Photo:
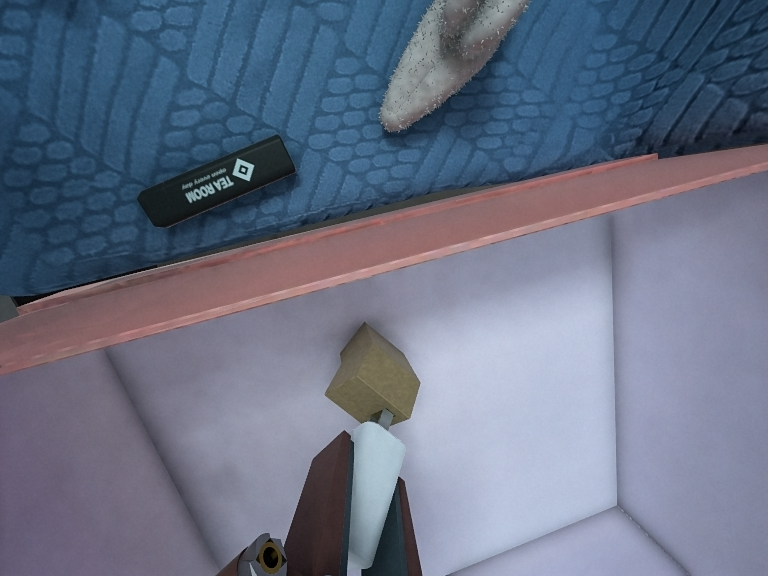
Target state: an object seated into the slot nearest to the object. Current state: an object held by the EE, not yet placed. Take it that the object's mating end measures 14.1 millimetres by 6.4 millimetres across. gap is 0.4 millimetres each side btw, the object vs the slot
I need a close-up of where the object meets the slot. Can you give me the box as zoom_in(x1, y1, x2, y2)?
zoom_in(300, 370, 440, 510)
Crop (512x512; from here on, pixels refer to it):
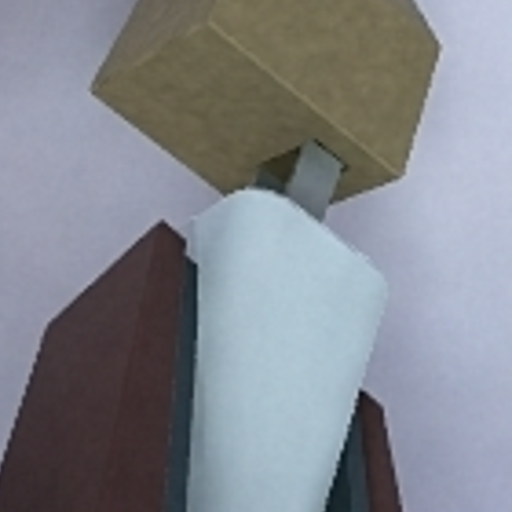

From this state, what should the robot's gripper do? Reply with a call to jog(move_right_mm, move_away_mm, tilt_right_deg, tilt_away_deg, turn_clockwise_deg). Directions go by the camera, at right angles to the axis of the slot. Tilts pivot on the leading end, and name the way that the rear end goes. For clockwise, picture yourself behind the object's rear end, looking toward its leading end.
jog(0.4, 1.9, 1, 3, 5)

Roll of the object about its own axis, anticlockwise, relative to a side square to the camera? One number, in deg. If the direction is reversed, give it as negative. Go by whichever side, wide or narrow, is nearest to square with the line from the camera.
-22

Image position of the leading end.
(299, 166)

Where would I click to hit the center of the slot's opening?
(302, 166)

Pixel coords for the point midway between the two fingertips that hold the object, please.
(215, 384)

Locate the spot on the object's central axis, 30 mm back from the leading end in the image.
(219, 370)

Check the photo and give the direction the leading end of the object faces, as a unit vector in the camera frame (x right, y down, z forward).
[0.33, -0.53, 0.78]

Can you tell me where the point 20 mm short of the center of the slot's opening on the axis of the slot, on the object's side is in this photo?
(254, 298)

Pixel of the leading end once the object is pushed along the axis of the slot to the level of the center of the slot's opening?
(302, 159)

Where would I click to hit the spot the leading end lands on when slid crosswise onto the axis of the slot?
(300, 174)
